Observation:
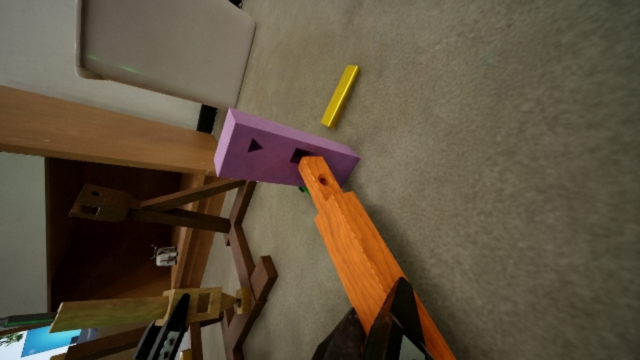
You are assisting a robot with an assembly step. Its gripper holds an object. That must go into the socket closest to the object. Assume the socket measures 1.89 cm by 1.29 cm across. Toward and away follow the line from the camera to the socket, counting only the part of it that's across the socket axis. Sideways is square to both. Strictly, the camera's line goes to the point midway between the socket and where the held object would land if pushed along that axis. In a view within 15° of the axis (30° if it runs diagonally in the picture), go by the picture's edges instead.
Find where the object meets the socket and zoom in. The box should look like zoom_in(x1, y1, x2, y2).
zoom_in(270, 110, 380, 220)
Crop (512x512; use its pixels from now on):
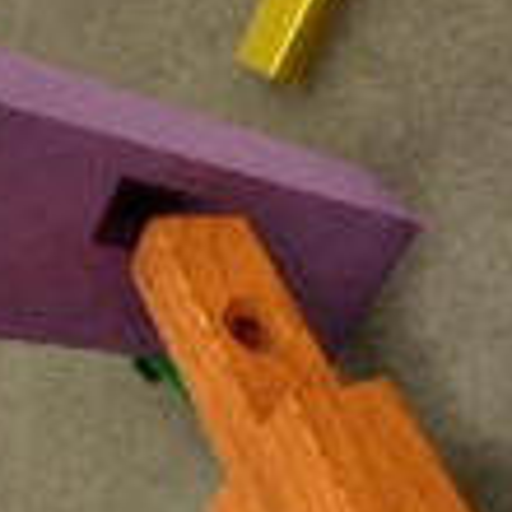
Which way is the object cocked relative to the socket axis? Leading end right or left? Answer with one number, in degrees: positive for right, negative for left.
7
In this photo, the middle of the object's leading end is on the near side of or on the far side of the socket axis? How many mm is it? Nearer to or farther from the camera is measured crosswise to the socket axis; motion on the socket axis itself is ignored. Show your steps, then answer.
Leading end at x=186, y=241, socket at x=153, y=221
Gap along the axis ≈ 3.3 mm
Pushed straight in, it lands at x=178, y=230
Its miss has a component of 22.5 px to the far side
Scale that way ≈ 4.4 px/mm
Offset = 22.5 / 4.4 = 5.1 mm
Final answer: far side, 5.1 mm
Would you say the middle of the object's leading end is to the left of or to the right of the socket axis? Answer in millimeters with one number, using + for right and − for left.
2.5
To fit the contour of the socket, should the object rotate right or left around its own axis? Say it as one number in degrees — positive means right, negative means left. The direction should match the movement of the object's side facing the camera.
12
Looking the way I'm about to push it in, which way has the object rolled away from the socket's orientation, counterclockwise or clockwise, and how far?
Counterclockwise, 12°.
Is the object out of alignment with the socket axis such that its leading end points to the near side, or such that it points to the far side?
near side
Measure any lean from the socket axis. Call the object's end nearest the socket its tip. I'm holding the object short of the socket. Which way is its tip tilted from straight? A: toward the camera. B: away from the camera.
A
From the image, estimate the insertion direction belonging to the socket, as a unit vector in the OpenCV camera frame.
[-0.45, -0.61, 0.65]
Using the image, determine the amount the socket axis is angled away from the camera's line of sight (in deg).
41°
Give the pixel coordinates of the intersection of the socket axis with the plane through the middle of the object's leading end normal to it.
x=161, y=231
